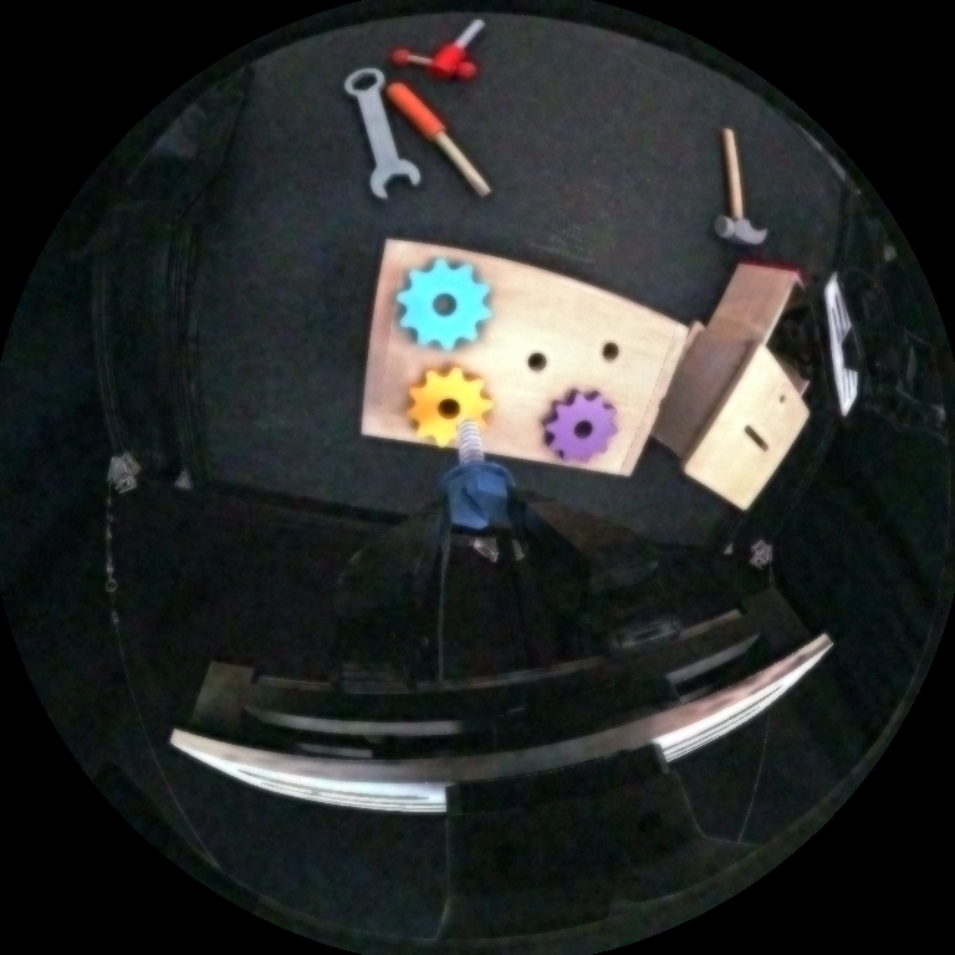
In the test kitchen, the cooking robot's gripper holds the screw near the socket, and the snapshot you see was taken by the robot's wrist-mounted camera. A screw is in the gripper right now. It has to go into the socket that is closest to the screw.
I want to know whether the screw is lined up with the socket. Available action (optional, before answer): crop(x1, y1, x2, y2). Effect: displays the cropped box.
crop(410, 380, 540, 510)
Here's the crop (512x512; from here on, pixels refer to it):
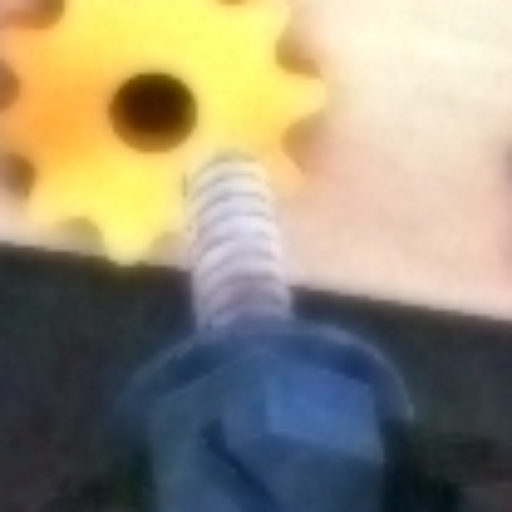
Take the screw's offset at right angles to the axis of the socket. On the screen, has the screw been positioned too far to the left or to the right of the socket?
It has been positioned too far to the right.
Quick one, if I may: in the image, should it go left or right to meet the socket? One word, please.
left
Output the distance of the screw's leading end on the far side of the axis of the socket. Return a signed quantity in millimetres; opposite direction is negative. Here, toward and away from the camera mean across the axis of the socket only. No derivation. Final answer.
1
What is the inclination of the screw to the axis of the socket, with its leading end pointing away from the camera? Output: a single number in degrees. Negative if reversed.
-13.6
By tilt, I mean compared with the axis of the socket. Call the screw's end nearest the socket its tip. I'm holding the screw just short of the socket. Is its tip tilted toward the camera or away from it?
Toward the camera.
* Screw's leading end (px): [221, 178]
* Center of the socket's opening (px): [153, 113]
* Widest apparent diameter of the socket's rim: 87 px
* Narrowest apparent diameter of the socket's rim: 81 px
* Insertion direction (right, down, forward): [-0.08, -0.54, 0.84]
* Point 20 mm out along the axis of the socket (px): [154, 164]
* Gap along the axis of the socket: 24 mm
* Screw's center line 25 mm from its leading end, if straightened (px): [232, 260]
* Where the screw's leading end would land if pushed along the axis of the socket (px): [213, 115]
